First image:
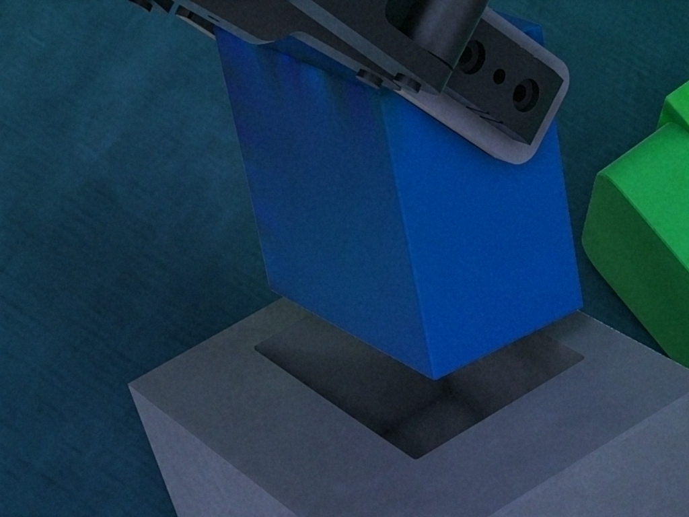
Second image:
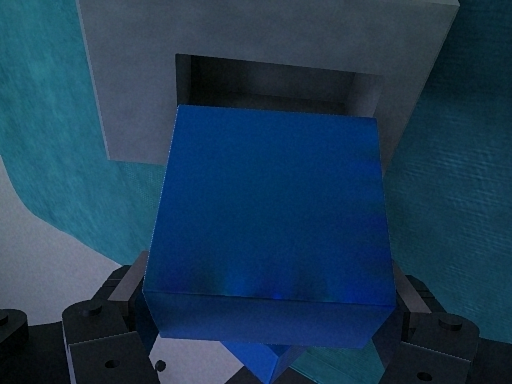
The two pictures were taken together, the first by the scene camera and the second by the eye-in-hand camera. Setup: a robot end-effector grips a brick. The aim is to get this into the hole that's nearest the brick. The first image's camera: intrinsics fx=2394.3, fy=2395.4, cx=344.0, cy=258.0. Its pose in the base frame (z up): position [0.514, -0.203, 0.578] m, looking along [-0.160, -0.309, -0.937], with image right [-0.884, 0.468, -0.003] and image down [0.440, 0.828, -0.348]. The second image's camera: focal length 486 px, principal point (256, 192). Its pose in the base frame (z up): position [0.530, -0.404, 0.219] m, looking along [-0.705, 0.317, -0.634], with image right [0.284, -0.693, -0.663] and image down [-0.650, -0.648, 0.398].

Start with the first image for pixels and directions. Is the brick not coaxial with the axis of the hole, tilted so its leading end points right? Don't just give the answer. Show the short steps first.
Leading end at (421, 298)
30 mm back along its center line: (397, 170)
If it were straight, that would be at (384, 177)
The difference has a component of 13.9 px right
At about 4.87 px/mm, that's 13.9 / 4.87 = 2.9 mm
Its rear end leans asin(2.9 / 30) = 6° that way, so its leading end points left
Answer: no

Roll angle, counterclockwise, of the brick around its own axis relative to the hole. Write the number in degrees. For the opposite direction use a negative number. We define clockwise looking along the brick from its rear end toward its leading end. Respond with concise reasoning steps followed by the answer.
Across its leading end, its midline runs from (346, 334) to (493, 264)
Matched to the hole, that would run from (345, 332) to (495, 265)
So it's rolled about 2° counterclockwise
Answer: 2

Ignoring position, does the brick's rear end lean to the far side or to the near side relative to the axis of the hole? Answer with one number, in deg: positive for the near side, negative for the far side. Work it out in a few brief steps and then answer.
If it were straight, the brick would be seen about 60° from end-on
It's seen about 63° from end-on
Its rear end leans 63 - 60 = 3° to the far side, so its leading end points to the near side
Answer: -3

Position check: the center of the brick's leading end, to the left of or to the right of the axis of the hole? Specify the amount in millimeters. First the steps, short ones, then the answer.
Leading end at (421, 298), hole at (411, 352)
Gap along the axis ≈ 10.0 mm
Pushed straight in, it lands at (433, 337)
Its miss has a component of 24.5 px right
Scale that way ≈ 4.7 px/mm
Offset = 24.5 / 4.7 = 5.2 mm
Answer: 5.2 mm right

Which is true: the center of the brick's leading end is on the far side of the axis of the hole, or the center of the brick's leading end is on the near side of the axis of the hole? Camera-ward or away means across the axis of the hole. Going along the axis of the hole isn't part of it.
far side

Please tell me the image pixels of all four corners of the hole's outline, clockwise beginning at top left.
(250, 347), (408, 258), (586, 357), (415, 460)

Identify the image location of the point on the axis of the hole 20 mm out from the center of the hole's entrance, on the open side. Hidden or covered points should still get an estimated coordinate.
(387, 273)

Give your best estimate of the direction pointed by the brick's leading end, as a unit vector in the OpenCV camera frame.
[0.18, 0.89, 0.43]

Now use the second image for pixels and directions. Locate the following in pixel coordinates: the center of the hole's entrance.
(274, 115)

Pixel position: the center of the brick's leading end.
(273, 147)

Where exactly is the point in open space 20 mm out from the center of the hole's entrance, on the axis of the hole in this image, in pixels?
(273, 156)

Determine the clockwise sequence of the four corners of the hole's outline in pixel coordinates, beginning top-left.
(175, 53), (387, 75), (354, 166), (178, 149)

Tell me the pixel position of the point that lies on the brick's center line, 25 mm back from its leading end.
(271, 208)

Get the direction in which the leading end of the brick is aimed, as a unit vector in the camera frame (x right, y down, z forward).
[0.04, -0.83, 0.55]

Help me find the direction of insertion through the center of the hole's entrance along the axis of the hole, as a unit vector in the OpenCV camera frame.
[0.04, -0.77, 0.64]

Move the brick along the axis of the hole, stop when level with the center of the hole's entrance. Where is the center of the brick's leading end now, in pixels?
(274, 128)
